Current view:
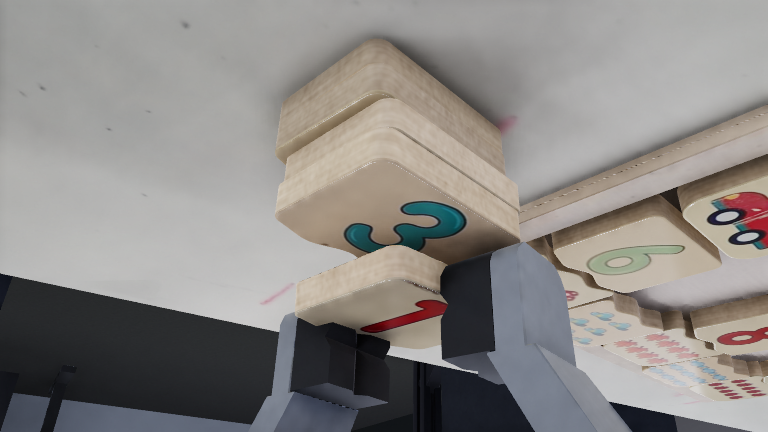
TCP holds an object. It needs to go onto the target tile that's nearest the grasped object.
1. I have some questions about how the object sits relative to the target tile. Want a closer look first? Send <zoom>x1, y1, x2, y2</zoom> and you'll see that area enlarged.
<zoom>140, 2, 570, 432</zoom>
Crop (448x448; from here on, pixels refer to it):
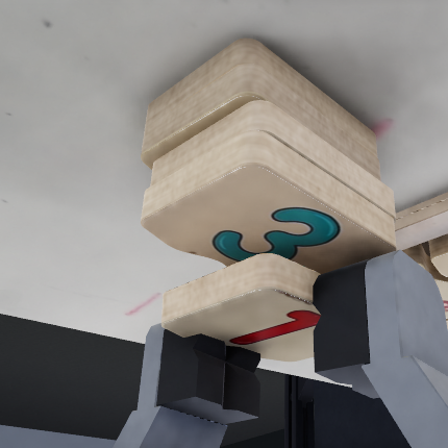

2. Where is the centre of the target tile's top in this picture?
(268,240)

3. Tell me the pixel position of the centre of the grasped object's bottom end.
(276,301)

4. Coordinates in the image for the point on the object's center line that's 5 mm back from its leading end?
(276,327)

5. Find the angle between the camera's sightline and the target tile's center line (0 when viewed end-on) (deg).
62.0

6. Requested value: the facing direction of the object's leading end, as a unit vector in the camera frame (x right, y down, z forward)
[-0.02, -0.89, 0.46]

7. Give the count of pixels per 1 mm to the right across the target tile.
6.2

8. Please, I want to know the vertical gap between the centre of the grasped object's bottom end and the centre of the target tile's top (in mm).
3.6

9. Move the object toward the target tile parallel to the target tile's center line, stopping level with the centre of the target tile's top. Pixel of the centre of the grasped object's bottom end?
(276,283)

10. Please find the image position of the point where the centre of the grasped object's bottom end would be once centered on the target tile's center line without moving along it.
(267,260)

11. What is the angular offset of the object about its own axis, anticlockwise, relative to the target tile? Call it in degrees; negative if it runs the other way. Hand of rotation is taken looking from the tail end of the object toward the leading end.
-1.0

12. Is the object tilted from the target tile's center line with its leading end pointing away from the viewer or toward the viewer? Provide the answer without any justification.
Toward

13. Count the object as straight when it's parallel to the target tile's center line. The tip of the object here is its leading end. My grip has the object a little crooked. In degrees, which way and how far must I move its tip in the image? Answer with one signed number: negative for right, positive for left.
-2.6°

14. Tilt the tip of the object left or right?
Right

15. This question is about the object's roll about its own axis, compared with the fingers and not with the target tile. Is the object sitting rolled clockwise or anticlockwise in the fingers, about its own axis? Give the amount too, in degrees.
5.1° anticlockwise

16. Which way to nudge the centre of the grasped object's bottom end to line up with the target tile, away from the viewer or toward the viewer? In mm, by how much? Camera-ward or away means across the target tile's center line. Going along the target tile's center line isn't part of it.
16.9 mm toward

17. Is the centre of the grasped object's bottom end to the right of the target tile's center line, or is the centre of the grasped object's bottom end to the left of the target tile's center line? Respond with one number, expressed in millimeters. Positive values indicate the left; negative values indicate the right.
-1.5

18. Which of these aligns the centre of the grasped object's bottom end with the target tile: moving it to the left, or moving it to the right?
Left
